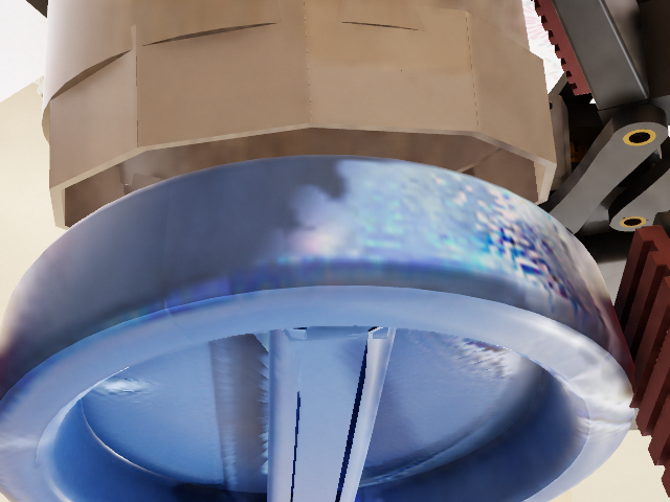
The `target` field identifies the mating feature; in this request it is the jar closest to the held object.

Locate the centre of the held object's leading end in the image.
x=312, y=358
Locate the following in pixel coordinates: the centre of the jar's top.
x=305, y=213
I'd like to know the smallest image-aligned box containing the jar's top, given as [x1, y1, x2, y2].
[49, 125, 556, 260]
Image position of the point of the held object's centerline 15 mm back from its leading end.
x=318, y=452
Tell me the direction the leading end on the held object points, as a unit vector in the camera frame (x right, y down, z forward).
[-0.08, -0.78, 0.62]
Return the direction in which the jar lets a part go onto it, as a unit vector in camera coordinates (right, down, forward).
[-0.07, -0.98, 0.20]
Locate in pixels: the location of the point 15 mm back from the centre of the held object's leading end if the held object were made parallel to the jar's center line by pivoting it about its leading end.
x=318, y=460
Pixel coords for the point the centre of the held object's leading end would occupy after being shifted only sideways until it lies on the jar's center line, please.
x=314, y=358
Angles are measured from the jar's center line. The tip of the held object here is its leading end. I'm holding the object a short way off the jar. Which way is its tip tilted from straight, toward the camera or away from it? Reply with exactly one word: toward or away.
away
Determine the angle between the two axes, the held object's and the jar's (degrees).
27 degrees
